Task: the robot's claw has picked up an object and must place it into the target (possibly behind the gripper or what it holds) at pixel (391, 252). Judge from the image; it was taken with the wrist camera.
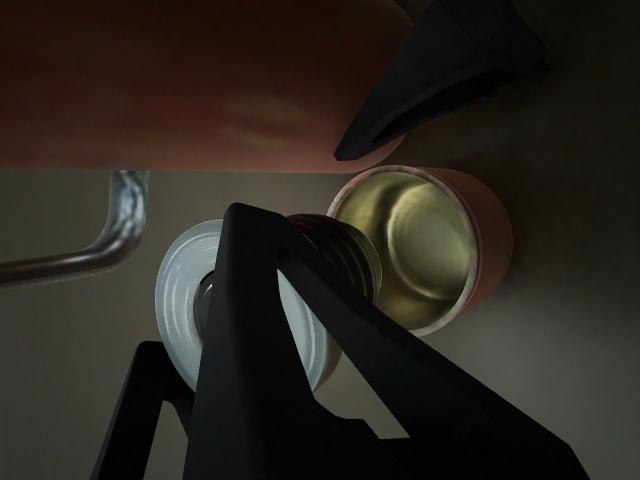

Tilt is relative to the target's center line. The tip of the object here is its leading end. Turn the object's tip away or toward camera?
toward

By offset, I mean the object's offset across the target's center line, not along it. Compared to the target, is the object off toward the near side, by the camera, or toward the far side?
Toward the far side, 5 mm.

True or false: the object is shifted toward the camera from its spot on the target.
False

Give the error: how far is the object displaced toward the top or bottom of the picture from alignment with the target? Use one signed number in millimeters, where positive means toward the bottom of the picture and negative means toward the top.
+1 mm

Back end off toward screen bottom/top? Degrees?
Toward screen bottom, 6.7°

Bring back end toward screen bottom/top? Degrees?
Toward screen top, 6.7°

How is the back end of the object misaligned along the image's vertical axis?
Tilted down
